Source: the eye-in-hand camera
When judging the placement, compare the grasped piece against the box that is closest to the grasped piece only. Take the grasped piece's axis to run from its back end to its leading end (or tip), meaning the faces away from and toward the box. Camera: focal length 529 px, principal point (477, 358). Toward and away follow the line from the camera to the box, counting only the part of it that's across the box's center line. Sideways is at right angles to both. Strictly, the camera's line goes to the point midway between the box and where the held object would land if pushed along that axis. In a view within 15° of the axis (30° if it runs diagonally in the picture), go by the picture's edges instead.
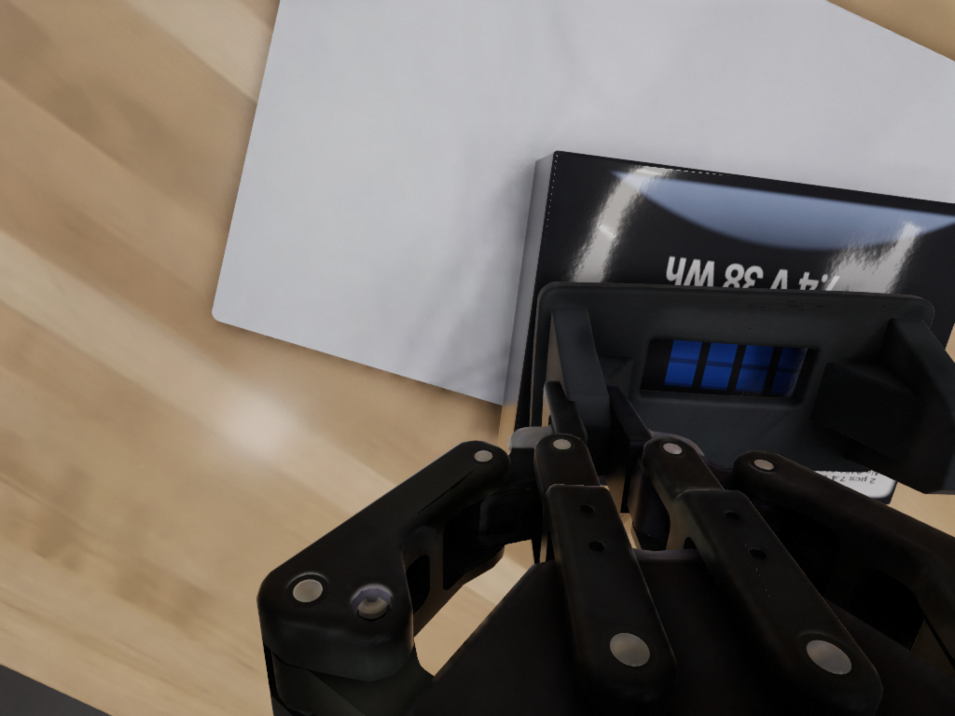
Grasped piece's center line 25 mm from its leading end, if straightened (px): (751, 396)
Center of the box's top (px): (744, 349)
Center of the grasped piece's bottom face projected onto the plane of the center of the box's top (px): (698, 365)

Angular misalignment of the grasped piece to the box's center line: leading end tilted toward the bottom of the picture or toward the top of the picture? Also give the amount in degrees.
7.8 degrees up

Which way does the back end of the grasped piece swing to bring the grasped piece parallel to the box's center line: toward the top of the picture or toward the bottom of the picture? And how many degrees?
7.8 degrees up

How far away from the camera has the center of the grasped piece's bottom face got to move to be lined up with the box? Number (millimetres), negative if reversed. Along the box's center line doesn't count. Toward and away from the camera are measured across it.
14

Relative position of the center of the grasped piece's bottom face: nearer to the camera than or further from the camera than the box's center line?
Nearer

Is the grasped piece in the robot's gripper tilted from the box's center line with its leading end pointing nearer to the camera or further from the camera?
Further

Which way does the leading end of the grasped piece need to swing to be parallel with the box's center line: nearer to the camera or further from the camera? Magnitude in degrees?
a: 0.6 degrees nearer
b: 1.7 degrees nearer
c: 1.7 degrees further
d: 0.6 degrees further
b
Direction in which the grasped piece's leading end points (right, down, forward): [0.01, -0.37, 0.93]
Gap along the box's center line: 11 mm
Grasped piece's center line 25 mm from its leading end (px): (743, 404)

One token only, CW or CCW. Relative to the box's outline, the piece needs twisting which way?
CW

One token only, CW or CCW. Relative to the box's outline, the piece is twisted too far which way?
CCW
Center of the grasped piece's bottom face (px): (713, 373)
